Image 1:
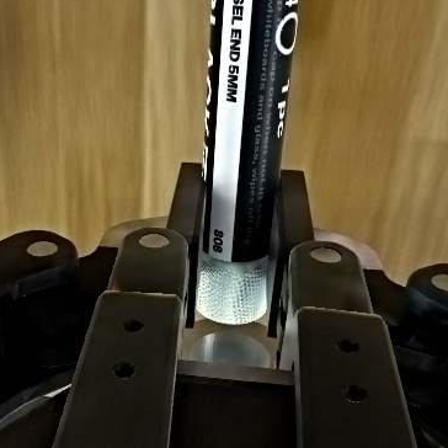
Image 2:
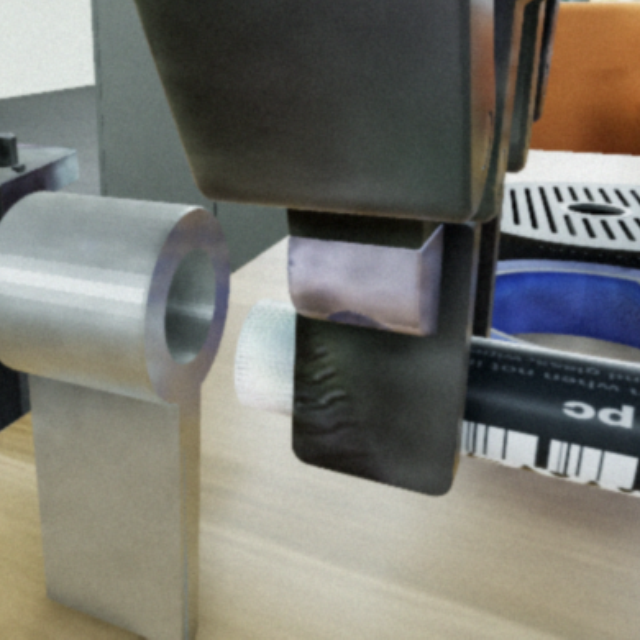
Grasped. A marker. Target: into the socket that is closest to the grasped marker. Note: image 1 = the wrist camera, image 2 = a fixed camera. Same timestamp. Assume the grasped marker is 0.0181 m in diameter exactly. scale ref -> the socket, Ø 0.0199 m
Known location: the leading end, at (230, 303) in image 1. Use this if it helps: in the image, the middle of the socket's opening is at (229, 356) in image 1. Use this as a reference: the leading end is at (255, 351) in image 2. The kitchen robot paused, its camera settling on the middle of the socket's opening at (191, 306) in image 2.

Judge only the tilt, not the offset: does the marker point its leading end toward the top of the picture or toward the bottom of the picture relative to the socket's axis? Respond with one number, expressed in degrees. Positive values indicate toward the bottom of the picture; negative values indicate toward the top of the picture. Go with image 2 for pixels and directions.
-0.8
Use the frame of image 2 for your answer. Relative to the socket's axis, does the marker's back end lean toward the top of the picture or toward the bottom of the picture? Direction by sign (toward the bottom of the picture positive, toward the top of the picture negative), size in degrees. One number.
0.8
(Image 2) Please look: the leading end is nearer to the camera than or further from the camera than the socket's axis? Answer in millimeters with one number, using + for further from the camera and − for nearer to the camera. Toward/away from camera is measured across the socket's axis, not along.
3
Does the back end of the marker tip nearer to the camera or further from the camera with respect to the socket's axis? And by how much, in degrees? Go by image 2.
0.8 degrees nearer
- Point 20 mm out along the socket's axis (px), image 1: (233, 288)
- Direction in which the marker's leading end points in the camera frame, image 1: [-0.01, 0.88, 0.47]
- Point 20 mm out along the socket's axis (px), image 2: (305, 324)
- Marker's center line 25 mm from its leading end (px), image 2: (410, 383)
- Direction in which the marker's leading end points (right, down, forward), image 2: [-0.87, -0.12, 0.48]
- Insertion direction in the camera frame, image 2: [-0.88, -0.11, 0.46]
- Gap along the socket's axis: 11 mm
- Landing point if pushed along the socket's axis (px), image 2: (193, 340)
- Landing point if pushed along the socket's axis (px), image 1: (228, 340)
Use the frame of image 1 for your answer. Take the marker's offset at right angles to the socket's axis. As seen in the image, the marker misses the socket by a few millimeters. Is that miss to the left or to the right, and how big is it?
To the left, 1 mm
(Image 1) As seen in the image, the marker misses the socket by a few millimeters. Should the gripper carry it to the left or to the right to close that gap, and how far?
To the right, 1 mm
